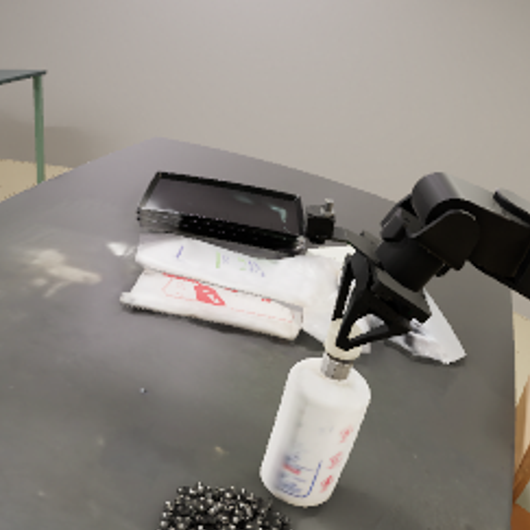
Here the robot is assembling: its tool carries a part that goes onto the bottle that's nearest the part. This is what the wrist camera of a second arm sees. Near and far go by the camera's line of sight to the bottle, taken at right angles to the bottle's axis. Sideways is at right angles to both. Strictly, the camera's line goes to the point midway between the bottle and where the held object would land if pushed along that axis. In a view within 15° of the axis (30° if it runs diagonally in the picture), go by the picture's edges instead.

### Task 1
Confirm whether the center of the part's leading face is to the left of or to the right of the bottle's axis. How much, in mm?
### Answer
Unclear from this view: probably between 7.0 mm left and 3.0 mm right. A closer look or another angle would help.

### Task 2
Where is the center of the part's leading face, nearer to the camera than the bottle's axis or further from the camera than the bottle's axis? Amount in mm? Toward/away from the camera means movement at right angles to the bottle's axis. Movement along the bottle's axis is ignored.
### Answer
Can't tell exactly from this view: probably between 12.0 mm nearer and 9.0 mm further. I'd look again from closer, or from another side.

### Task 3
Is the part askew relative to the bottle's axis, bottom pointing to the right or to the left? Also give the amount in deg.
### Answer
right, 5°

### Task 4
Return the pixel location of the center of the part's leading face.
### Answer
(342, 348)

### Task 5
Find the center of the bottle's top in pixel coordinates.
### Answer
(338, 356)

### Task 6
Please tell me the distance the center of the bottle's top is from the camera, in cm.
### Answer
69.6 cm

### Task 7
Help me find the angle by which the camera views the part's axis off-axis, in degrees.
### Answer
53°

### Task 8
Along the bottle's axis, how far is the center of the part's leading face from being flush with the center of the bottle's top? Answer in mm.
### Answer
Can't tell exactly at this size: probably 0 to 33 mm. A closer look would settle it.

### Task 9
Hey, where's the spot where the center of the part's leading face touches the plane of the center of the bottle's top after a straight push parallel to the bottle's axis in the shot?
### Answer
(340, 354)

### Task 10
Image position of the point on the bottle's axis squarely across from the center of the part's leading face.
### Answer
(340, 350)
